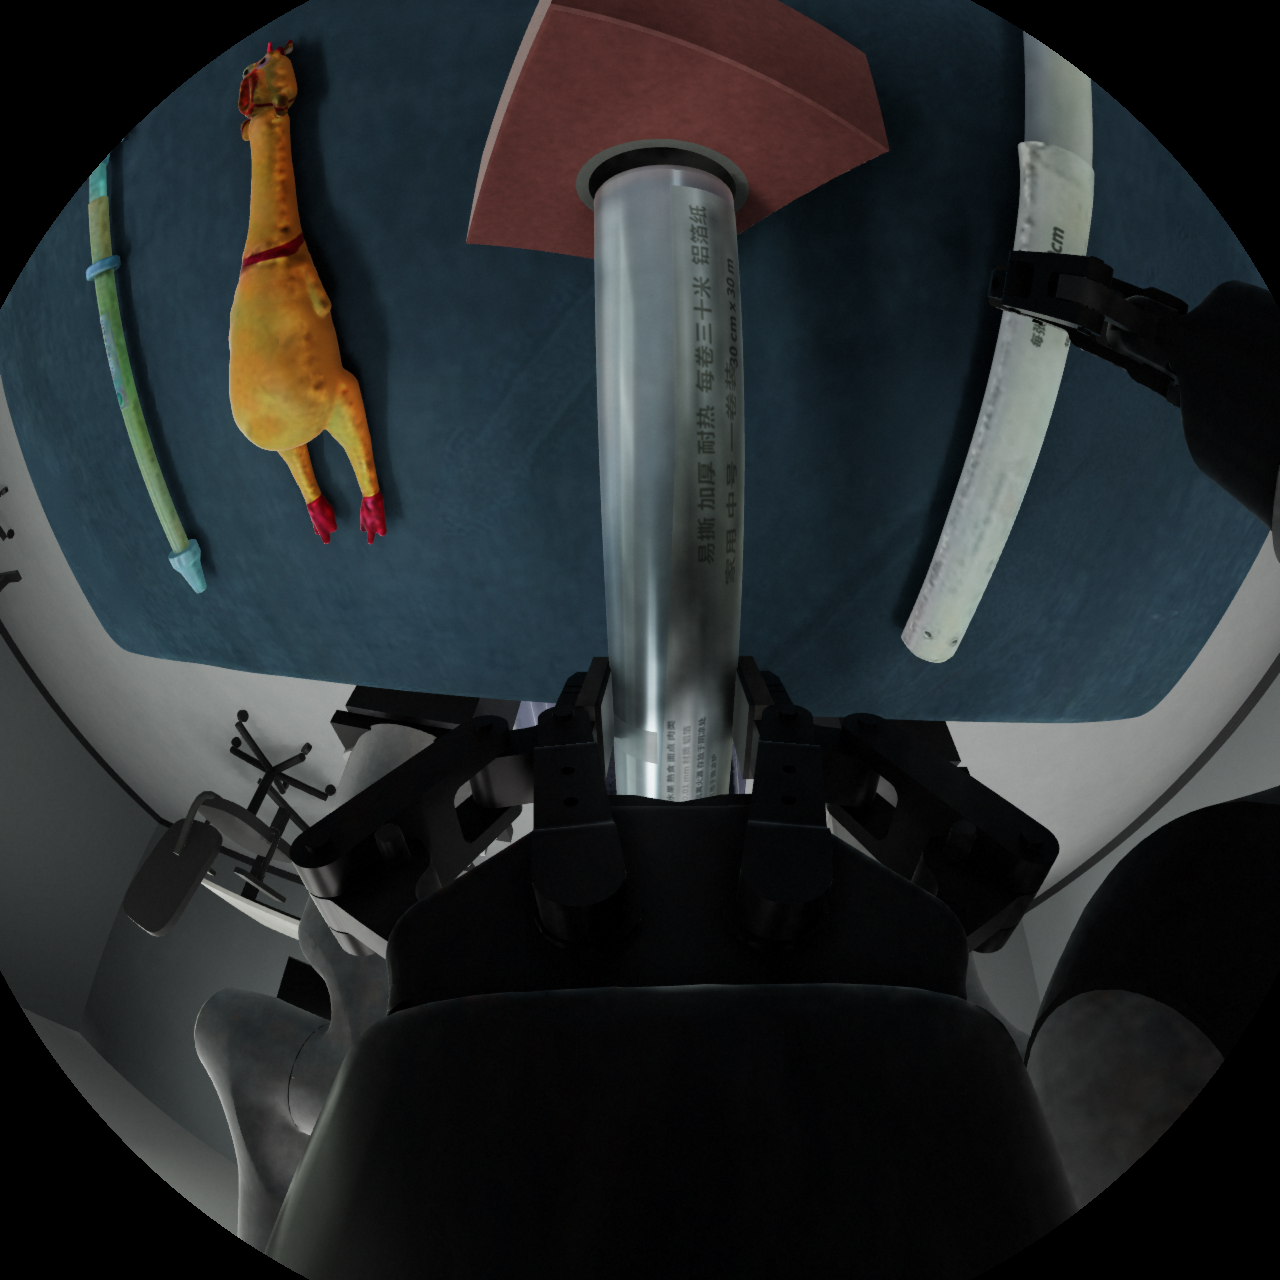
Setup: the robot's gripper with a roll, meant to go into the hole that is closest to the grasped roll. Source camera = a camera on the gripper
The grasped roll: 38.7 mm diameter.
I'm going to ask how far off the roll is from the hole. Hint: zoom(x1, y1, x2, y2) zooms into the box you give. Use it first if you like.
zoom(250, 0, 1040, 790)
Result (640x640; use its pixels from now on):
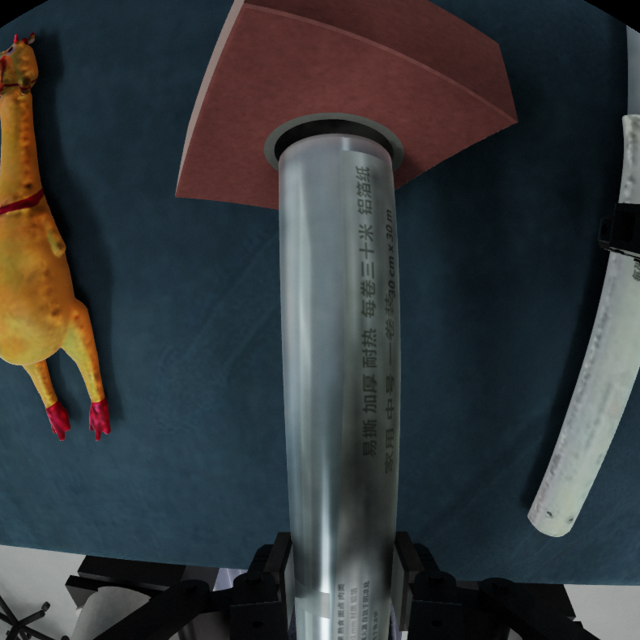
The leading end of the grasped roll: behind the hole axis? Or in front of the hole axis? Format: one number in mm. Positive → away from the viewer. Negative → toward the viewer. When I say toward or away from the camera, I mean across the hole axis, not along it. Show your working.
Leading end at [334, 157], hole at [334, 153]
Gap along the axis ≈ 3.9 mm
Pushed straight in, it lands at [335, 149]
Its miss has a component of 4.0 px toward the viewer
Scale that way ≈ 1.51 px/mm
Offset = 4.0 / 1.51 = 2.6 mm
Final answer: -2.6
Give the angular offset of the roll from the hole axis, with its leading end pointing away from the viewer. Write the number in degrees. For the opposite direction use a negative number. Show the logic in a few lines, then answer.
If it were straight, the roll would be seen about 54° from end-on
It's seen about 59° from end-on
Its tail end leans 59 - 54 = 5° away from the viewer, so its leading end points toward the viewer
Final answer: -5
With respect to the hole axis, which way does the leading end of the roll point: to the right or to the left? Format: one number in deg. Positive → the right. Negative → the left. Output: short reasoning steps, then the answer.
Leading end at [334, 157]
50 mm back along its center line: [339, 284]
If it were straight, that would be at [329, 280]
The difference has a component of 9.9 px to the right
At about 3.12 px/mm, that's 9.9 / 3.12 = 3.2 mm
Its tail end leans asin(3.2 / 50) = 4° that way, so its leading end points to the left
Final answer: -4
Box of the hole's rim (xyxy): [274, 119, 393, 182]
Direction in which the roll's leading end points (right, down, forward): [-0.02, -0.94, -0.35]
